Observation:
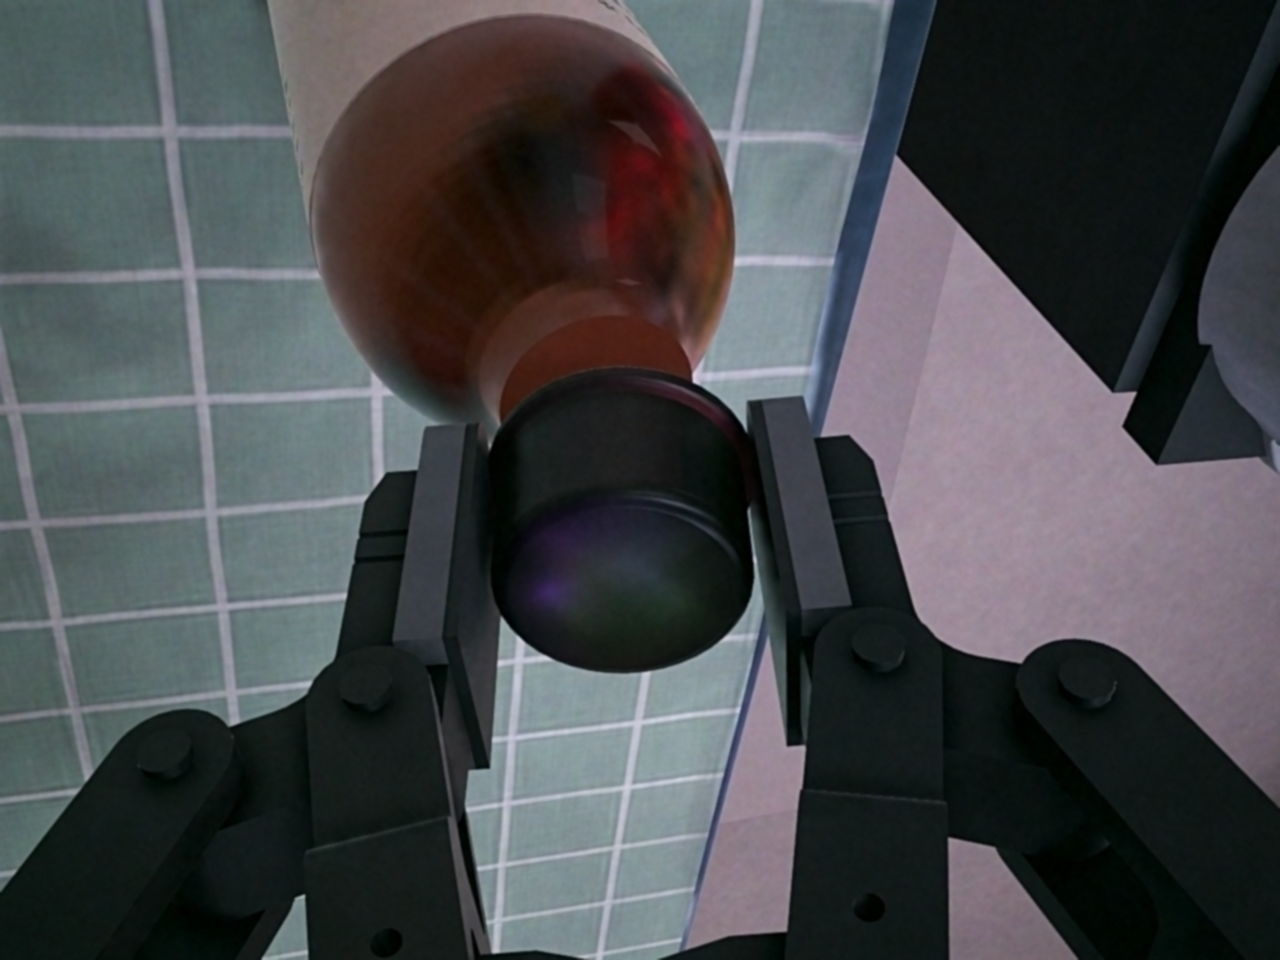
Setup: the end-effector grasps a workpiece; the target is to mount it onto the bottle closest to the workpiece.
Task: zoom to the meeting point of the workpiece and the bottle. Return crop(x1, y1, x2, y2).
crop(460, 240, 920, 700)
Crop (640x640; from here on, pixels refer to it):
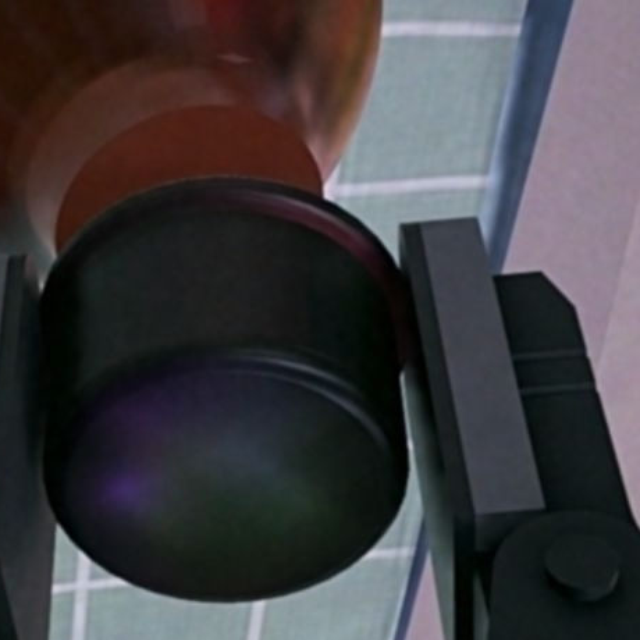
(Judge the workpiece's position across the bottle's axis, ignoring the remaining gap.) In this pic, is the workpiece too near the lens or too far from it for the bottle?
Too far
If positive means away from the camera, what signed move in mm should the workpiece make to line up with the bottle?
-2.1 mm
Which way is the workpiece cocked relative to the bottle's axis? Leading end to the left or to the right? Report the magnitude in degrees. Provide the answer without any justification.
Right, 14°
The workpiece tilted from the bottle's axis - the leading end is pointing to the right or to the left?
Right
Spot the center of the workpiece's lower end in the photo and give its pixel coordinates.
(224, 324)
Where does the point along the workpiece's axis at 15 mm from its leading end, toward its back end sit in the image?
(226, 440)
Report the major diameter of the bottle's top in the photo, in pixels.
277 px
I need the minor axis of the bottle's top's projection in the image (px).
216 px
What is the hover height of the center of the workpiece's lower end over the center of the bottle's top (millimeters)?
12.5 mm
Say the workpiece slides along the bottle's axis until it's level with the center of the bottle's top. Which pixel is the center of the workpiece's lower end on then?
(191, 242)
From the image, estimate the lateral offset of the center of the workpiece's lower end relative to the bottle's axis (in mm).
2.3 mm
